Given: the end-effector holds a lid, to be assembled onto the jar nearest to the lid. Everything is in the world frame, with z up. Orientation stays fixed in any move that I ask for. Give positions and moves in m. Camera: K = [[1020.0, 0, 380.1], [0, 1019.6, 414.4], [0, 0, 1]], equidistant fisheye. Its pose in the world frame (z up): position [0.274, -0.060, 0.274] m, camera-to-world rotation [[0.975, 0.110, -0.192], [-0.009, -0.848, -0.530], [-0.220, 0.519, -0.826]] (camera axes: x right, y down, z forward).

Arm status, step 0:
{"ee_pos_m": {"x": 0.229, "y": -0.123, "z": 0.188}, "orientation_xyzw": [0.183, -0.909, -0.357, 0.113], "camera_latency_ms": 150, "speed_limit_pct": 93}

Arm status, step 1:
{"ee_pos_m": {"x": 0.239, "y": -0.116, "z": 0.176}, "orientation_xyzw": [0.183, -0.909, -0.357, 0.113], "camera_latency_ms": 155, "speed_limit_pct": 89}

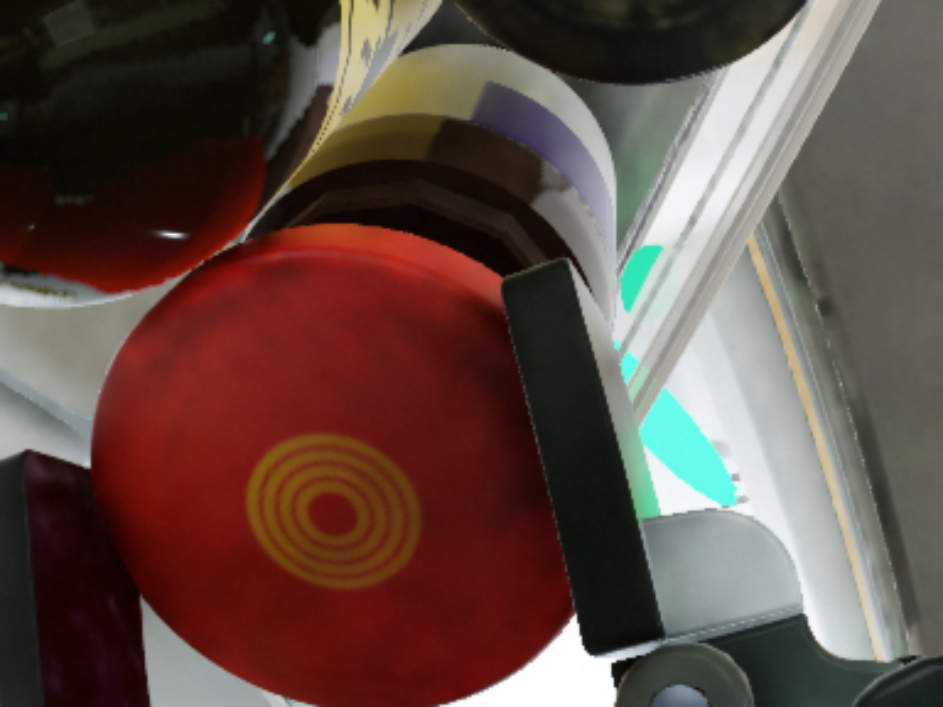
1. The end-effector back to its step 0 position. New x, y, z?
{"x": 0.229, "y": -0.123, "z": 0.188}

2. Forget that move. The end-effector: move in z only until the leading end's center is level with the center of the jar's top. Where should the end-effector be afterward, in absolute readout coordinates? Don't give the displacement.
{"x": 0.239, "y": -0.116, "z": 0.139}
